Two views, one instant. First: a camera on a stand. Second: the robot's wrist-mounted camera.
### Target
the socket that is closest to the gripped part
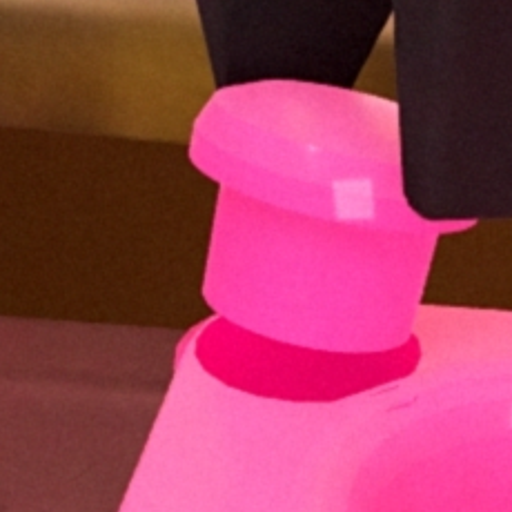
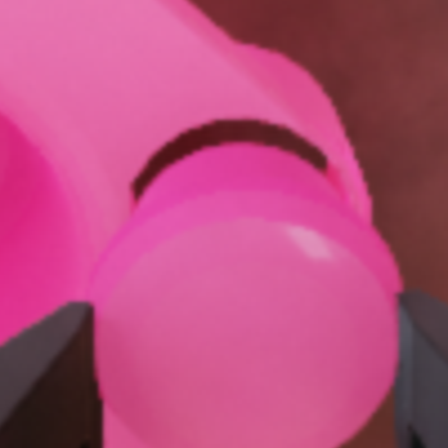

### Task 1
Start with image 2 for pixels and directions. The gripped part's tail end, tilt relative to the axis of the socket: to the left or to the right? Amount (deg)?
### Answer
Left, 2°
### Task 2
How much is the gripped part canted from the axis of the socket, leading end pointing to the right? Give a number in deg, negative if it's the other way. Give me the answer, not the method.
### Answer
+2
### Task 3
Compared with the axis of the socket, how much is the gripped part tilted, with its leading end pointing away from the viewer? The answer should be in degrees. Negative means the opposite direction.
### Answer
-12
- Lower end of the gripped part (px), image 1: (308, 309)
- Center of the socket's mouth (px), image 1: (309, 348)
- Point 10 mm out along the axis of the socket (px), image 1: (311, 262)
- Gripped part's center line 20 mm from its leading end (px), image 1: (349, 124)
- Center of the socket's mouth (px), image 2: (236, 230)
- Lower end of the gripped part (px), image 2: (239, 242)
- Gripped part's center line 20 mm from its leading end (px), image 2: (247, 350)
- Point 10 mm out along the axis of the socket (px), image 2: (240, 259)
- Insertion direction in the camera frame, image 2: [-0.07, -0.17, 0.98]
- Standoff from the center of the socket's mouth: 5 mm
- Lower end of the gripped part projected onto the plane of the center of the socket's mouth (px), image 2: (238, 229)
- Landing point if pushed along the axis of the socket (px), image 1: (307, 348)
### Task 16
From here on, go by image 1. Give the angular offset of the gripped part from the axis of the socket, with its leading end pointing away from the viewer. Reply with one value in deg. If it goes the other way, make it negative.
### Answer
-7
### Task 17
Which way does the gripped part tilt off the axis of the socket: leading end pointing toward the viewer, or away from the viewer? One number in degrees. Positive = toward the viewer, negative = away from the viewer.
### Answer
+7
